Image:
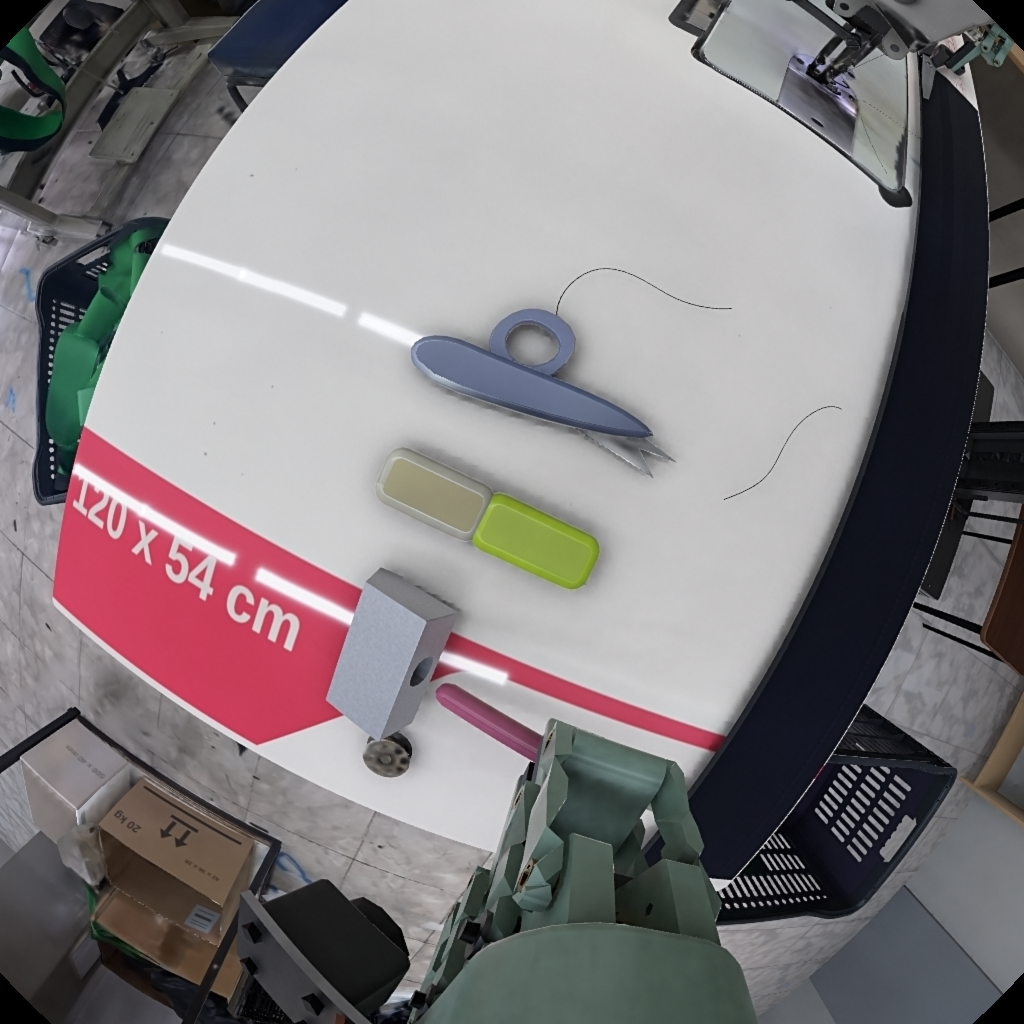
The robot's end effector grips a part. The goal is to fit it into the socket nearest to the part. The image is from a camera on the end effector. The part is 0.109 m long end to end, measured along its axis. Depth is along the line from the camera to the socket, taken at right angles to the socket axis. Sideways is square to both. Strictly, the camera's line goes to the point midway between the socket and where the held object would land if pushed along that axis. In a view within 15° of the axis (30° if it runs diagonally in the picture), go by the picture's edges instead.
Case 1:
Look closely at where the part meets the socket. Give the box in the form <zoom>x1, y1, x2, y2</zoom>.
<zoom>360, 600, 520, 760</zoom>
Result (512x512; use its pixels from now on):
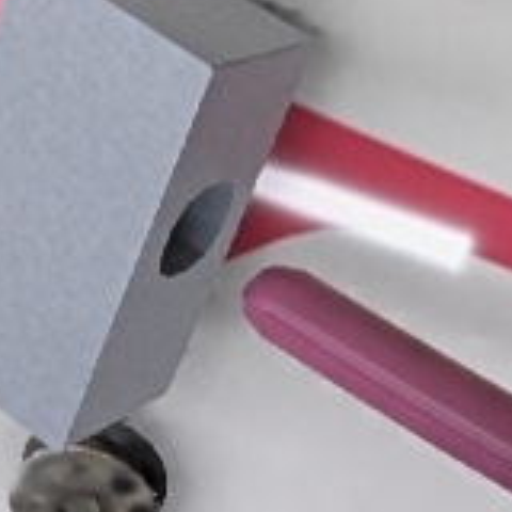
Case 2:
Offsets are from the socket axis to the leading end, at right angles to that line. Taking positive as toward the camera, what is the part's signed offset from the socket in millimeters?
+8 mm
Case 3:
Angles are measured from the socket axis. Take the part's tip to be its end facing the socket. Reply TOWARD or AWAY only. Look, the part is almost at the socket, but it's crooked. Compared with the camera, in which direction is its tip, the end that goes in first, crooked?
AWAY
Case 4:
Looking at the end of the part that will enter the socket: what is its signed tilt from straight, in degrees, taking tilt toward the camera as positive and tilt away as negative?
-7°
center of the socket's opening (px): x=197, y=229
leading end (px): x=253, y=282
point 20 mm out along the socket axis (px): x=315, y=306
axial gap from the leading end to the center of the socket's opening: 1.3 cm
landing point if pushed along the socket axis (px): x=172, y=228
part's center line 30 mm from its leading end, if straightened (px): x=447, y=404
